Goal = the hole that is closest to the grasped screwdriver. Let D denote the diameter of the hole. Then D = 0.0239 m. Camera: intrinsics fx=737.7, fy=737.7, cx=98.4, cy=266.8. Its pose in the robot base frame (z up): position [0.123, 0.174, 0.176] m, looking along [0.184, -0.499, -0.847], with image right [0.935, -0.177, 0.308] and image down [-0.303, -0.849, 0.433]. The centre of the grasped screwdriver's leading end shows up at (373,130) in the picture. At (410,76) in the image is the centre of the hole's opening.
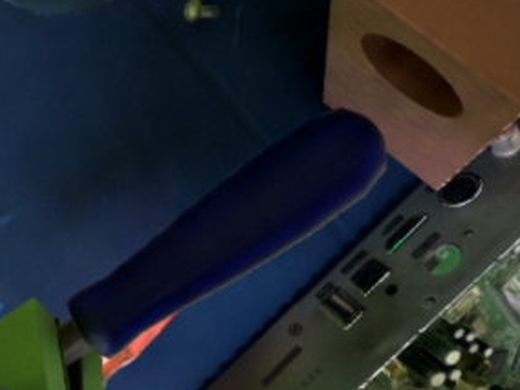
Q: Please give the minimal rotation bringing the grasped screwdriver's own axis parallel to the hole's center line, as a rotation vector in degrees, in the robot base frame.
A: [-4, 6, 11]

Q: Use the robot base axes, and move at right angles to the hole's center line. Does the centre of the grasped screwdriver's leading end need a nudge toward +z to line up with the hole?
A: No

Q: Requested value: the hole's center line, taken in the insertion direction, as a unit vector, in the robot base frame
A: [0.81, 0.59, 0.00]

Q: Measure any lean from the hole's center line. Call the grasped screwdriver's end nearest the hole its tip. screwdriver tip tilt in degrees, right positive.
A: 13.2

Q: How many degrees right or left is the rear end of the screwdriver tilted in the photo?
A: 13.2° left.

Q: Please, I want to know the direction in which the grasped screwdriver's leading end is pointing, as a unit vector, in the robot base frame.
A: [0.90, 0.42, 0.13]

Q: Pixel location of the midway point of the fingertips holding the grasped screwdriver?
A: (18,356)

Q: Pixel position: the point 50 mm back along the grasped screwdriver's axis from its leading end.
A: (163,277)

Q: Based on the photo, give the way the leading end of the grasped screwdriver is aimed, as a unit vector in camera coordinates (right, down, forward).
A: [0.81, -0.57, -0.15]

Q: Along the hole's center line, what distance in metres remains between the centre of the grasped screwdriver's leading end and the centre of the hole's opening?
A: 0.0120 m

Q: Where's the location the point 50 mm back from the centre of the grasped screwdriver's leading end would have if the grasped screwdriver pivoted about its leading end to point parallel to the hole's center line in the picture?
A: (200,319)

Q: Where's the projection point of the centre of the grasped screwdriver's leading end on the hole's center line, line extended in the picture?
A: (366,124)

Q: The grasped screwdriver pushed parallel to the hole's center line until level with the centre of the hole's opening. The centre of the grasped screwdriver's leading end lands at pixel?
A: (417,82)

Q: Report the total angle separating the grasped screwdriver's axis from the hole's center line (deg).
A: 13.2 degrees
